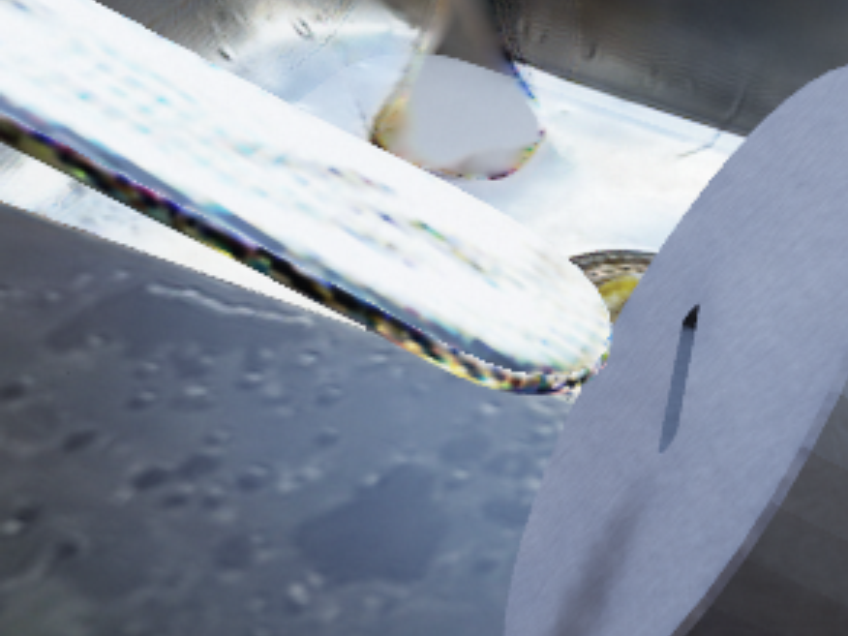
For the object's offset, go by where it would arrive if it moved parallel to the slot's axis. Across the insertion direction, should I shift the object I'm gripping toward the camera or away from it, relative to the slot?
I should shift it away from the camera.
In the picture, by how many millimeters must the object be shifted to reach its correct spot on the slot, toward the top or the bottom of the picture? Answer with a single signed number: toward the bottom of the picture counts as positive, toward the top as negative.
-1.7 mm
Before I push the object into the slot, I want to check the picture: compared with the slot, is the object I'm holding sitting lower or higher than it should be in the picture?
lower
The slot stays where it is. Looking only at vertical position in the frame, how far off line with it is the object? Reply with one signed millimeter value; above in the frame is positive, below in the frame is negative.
-1.7 mm
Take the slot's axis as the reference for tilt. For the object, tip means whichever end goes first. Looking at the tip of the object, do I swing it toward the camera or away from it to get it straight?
Away
